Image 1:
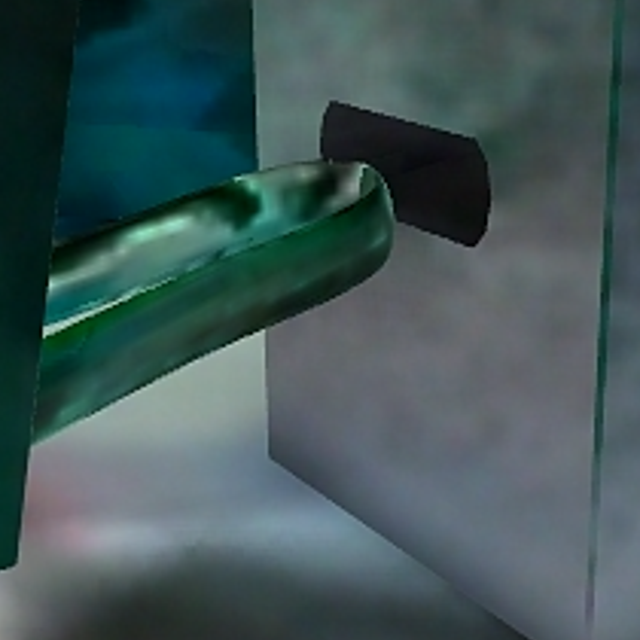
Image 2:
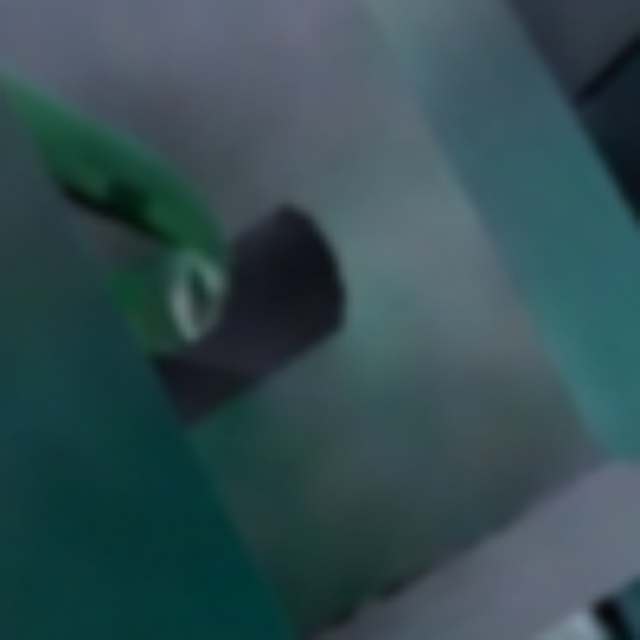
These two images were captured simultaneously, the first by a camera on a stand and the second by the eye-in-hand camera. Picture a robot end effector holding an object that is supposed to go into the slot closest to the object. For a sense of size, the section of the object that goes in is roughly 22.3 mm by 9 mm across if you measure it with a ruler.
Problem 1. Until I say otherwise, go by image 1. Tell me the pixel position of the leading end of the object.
(374, 197)

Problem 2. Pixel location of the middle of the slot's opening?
(398, 170)

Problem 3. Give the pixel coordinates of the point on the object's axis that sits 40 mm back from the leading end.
(84, 316)

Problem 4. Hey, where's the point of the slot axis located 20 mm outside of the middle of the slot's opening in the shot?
(264, 211)

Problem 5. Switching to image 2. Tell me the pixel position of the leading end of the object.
(186, 297)

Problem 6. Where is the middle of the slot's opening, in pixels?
(212, 333)

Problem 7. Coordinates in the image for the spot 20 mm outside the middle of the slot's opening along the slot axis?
(69, 294)

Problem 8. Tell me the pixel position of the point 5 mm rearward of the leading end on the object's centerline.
(152, 282)

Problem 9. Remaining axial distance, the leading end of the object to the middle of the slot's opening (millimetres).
3.1 mm

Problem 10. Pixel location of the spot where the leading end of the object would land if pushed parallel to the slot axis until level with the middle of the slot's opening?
(207, 302)

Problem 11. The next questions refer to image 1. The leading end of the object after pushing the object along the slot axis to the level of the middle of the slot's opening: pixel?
(394, 191)

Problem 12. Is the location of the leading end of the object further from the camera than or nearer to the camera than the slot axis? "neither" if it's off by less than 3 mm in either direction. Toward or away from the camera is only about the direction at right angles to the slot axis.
neither

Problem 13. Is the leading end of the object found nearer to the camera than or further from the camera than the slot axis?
Further

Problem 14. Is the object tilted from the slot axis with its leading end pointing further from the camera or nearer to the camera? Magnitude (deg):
Nearer, 3.1°

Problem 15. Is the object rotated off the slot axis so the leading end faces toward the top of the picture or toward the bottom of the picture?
Up
